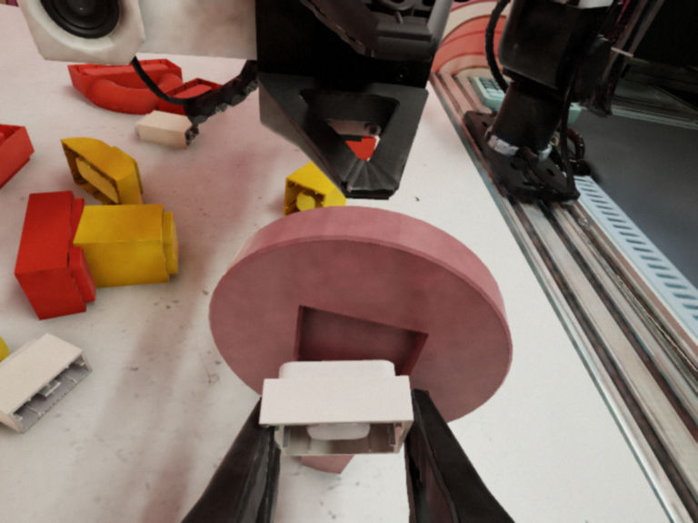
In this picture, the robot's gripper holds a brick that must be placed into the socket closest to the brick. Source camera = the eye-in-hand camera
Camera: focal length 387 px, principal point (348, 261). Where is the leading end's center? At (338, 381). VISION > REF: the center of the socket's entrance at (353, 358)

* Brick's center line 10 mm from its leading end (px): (338, 421)
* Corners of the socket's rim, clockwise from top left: (298, 304), (429, 334), (397, 402), (290, 377)
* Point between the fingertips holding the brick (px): (338, 408)
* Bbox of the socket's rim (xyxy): [290, 304, 429, 402]
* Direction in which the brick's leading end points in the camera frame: [-0.02, -0.79, 0.61]
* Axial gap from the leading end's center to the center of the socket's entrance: 8 mm
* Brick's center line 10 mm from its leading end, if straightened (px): (331, 417)
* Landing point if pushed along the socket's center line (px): (343, 357)
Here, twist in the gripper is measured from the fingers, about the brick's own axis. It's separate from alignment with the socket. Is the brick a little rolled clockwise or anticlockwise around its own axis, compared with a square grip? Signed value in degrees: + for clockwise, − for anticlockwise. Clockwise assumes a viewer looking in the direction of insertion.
-2
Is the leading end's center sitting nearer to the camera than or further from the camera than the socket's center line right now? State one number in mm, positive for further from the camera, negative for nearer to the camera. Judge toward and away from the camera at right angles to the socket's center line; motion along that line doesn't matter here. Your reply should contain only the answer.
0
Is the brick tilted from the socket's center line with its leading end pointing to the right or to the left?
Left
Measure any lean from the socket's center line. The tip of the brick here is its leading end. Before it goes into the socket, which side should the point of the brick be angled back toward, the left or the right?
It should be angled back toward the right.
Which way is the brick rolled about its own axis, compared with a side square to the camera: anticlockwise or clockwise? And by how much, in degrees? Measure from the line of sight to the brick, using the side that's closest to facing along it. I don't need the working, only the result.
Anticlockwise, 1°
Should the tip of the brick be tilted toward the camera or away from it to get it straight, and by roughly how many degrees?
Away from the camera, 12°
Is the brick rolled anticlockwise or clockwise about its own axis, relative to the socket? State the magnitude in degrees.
Anticlockwise, 9°
